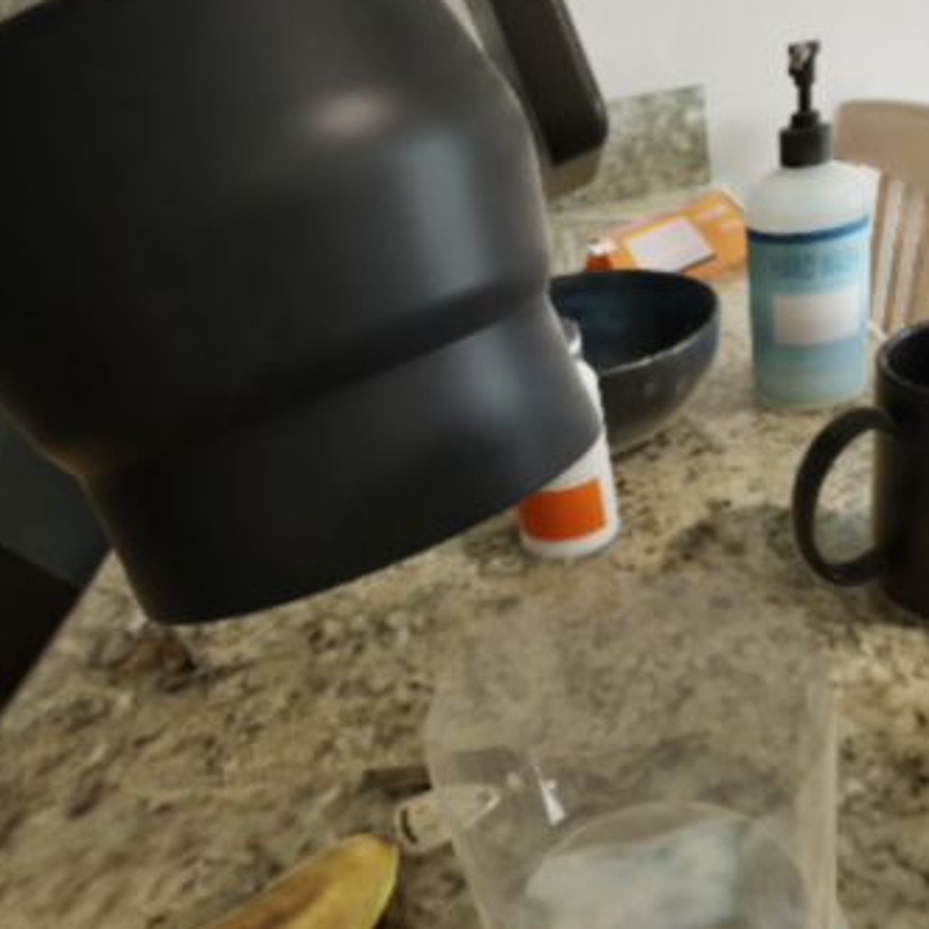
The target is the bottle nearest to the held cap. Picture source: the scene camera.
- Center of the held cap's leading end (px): (380, 506)
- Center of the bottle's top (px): (622, 686)
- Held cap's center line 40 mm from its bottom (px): (190, 85)
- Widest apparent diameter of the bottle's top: 407 px
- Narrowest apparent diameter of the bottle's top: 276 px
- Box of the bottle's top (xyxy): [427, 570, 829, 852]
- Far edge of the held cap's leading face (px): (396, 460)
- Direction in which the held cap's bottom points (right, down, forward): [0.33, 0.88, 0.33]
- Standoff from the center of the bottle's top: 22.4 mm
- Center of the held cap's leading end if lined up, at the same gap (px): (591, 508)
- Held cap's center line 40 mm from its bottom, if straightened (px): (233, 56)
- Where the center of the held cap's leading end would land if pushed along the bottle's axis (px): (435, 672)
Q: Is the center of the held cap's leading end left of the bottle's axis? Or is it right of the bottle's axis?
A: Left
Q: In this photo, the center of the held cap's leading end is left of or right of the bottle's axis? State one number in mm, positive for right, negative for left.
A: -19.6
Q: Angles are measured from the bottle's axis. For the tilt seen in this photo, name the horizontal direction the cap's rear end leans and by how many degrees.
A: Left, 8°
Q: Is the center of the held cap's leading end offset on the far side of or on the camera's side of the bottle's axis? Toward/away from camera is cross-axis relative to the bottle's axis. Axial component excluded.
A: Far side
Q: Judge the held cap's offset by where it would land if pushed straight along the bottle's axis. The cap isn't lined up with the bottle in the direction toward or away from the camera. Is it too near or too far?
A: Too far
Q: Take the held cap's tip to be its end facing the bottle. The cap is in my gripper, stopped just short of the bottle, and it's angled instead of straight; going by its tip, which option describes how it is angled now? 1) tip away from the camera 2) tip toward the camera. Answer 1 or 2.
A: 2
